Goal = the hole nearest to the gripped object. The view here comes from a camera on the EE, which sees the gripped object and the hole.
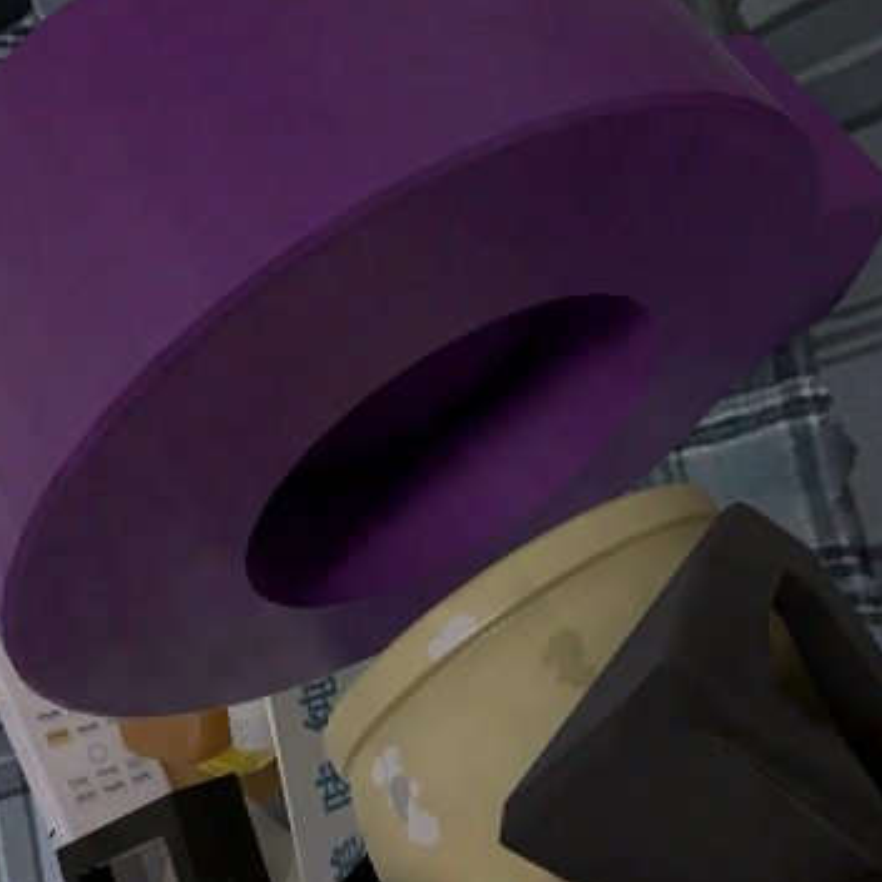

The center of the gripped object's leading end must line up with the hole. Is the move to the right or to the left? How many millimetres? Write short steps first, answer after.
Leading end at (521, 622), hole at (466, 465)
Gap along the axis ≈ 27.1 mm
Pushed straight in, it lands at (433, 489)
Its miss has a component of 40.8 px to the left
Scale that way ≈ 6.07 px/mm
Offset = 40.8 / 6.07 = 6.7 mm
So: 6.7 mm right
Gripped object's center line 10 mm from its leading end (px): (557, 675)
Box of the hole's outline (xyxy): [246, 293, 660, 607]
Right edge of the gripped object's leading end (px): (705, 496)
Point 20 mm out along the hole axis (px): (532, 561)
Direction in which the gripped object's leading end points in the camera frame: [-0.55, -0.77, 0.32]
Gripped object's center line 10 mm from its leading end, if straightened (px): (557, 675)
